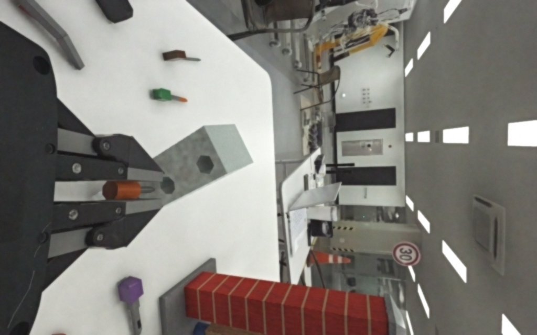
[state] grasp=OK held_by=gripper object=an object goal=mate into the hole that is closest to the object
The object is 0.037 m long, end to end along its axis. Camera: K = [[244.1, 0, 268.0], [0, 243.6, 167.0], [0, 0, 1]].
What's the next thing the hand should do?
Swing the object's rear end 13° down in the image and 8° away from the camera, pivoting on its leading end. Shift the object 9 mm toward the camera. Then slide it straight in.
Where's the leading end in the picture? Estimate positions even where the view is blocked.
(154, 189)
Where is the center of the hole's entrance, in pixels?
(167, 185)
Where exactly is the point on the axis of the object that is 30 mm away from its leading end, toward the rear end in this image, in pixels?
(119, 190)
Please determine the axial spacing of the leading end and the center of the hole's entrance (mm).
4 mm
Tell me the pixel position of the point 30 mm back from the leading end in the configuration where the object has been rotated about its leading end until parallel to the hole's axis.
(117, 202)
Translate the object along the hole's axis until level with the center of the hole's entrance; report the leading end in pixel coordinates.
(158, 188)
